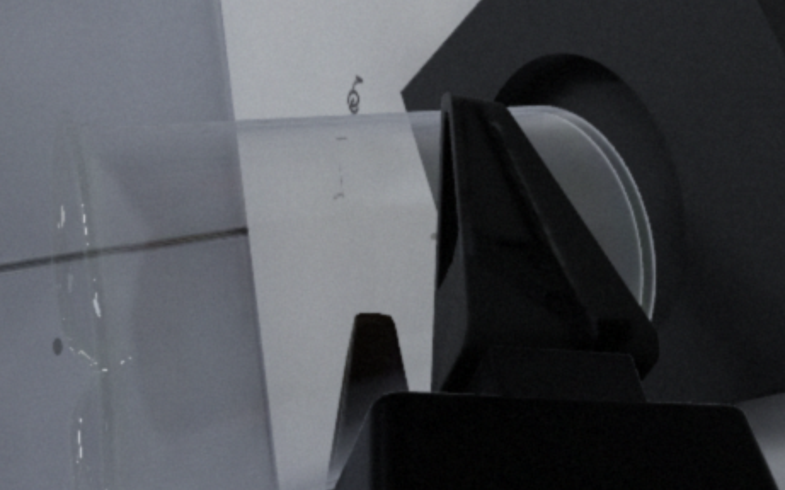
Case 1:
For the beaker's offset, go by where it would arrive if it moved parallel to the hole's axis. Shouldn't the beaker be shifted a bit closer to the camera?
Yes
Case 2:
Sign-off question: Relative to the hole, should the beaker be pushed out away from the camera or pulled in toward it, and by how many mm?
In toward the camera, 4.1 mm
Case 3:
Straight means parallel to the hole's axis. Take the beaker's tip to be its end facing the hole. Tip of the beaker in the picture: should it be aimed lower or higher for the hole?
higher
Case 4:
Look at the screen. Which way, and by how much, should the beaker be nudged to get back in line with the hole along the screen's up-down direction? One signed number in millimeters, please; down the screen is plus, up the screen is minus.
-9.2 mm
